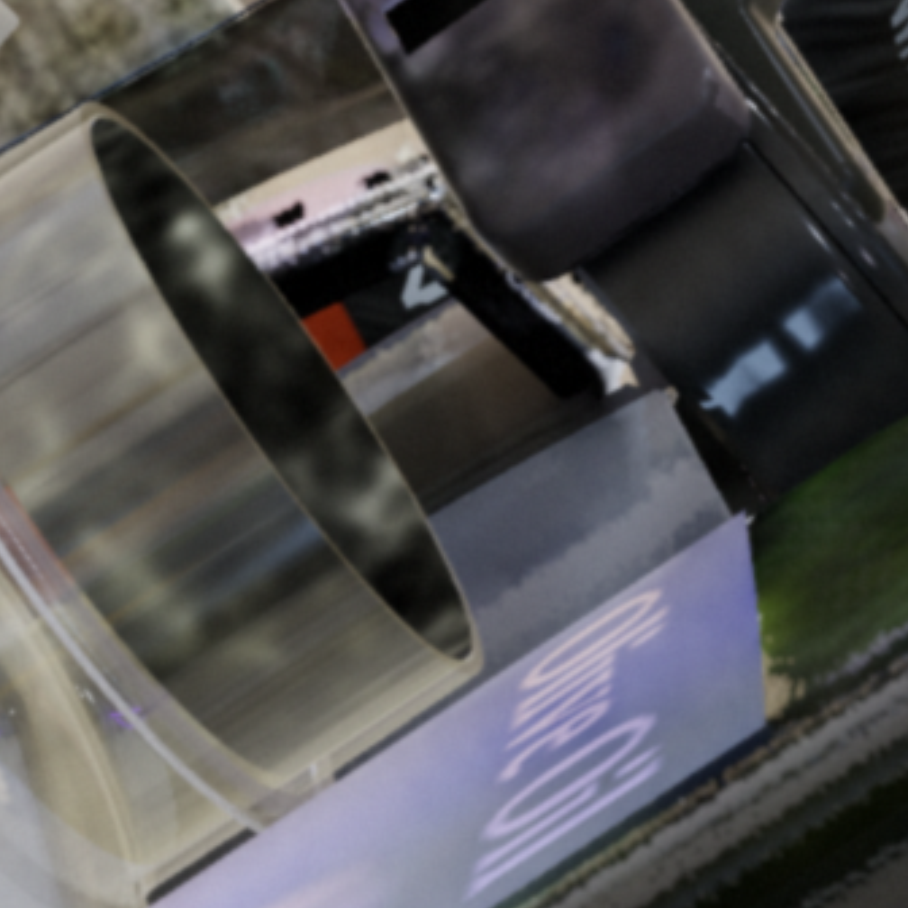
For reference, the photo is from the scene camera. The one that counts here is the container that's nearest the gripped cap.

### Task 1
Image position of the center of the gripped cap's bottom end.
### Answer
(659, 356)

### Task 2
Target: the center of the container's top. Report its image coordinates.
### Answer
(288, 387)

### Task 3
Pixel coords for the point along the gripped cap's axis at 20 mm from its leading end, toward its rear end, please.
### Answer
(840, 200)

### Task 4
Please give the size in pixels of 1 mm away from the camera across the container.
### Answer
2.2

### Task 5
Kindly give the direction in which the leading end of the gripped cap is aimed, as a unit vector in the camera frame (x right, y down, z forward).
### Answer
[-0.76, 0.65, -0.05]

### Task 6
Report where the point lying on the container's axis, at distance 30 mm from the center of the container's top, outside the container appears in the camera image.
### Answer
(624, 164)

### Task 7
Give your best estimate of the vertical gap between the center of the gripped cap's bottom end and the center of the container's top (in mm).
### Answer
22.1 mm

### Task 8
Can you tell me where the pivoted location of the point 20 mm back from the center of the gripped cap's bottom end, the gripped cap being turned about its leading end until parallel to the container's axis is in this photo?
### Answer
(858, 223)

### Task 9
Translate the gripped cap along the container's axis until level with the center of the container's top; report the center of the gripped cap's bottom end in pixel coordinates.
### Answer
(438, 502)

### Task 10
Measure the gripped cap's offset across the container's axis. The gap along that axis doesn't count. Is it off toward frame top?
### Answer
No

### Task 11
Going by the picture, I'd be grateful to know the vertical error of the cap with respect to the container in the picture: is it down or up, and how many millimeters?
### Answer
Down, 14.1 mm

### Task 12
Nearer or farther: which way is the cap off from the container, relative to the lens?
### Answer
Farther

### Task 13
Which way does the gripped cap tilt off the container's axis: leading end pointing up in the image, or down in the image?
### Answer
Down

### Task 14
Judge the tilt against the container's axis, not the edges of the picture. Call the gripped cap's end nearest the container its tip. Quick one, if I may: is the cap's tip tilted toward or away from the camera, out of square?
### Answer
Toward

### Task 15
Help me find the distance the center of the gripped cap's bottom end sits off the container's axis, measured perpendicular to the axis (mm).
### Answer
34.1 mm
